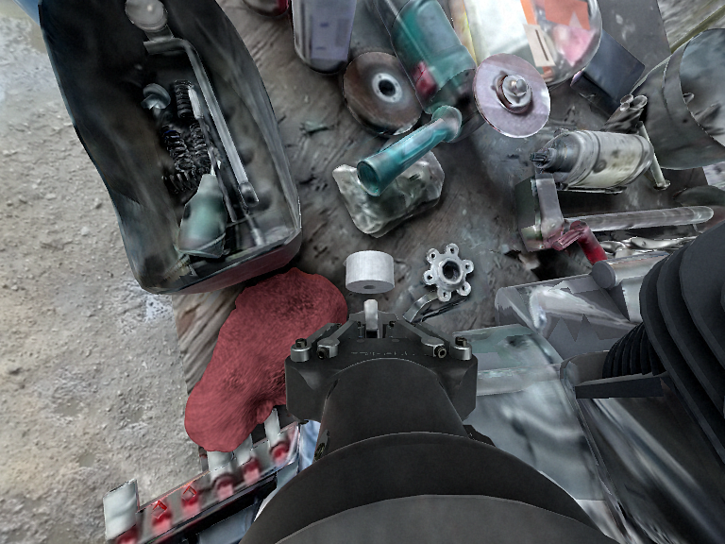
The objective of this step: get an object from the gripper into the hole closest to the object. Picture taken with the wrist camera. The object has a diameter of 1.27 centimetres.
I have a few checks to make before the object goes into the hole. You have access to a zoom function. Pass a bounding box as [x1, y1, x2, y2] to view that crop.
[330, 250, 430, 350]
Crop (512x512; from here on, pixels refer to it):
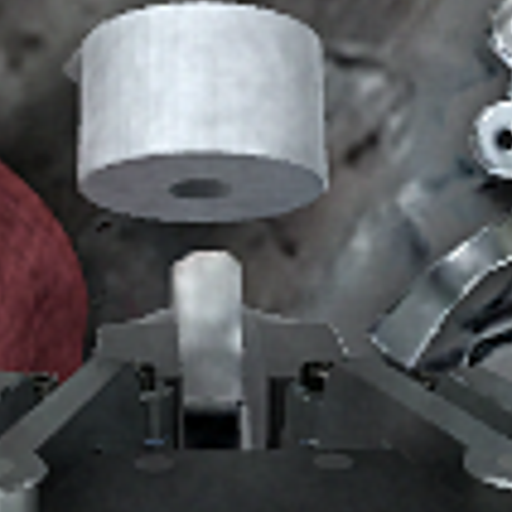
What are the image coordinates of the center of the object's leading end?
(206, 259)
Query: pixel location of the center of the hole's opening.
(202, 189)
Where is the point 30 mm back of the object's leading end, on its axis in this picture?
(209, 421)
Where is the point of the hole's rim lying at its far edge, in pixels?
(202, 199)
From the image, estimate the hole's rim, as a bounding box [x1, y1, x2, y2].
[167, 179, 237, 199]
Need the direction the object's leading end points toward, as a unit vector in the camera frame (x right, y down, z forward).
[-0.01, -0.91, 0.42]
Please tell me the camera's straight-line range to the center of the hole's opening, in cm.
24.3 cm
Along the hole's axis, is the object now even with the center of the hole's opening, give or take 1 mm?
No
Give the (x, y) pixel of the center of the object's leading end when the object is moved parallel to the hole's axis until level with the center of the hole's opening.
(205, 184)
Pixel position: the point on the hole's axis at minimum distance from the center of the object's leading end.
(202, 263)
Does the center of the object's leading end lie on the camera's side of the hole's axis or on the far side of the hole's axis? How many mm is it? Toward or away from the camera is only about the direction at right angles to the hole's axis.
Can't tell exactly from this view: probably between 13.0 mm to the camera's side and 1.0 mm to the far side. I'd look again from closer, or from another side.
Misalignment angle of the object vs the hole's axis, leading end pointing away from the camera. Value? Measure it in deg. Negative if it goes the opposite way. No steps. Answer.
5
